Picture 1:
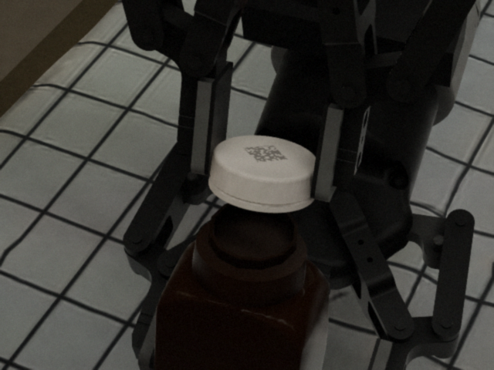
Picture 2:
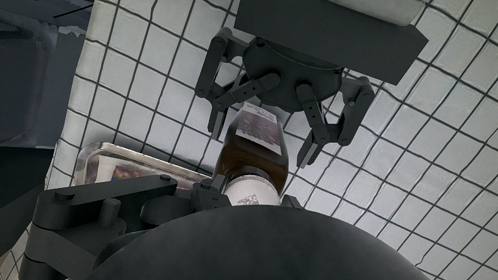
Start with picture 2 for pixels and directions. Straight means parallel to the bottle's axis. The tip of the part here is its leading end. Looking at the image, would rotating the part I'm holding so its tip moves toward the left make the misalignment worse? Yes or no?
Yes
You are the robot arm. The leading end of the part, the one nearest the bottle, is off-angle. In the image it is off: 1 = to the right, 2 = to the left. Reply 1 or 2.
2
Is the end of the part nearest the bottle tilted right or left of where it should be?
left
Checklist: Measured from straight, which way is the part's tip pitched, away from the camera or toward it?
The tip is pitched 17.3° away from the camera.
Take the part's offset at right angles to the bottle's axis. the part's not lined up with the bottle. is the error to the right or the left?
to the right
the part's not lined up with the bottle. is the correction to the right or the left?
to the left
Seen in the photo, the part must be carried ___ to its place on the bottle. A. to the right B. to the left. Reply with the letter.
B
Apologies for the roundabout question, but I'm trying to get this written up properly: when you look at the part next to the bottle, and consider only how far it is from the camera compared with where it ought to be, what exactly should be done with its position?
Move it farther from the camera
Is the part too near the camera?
Yes
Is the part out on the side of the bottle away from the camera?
No
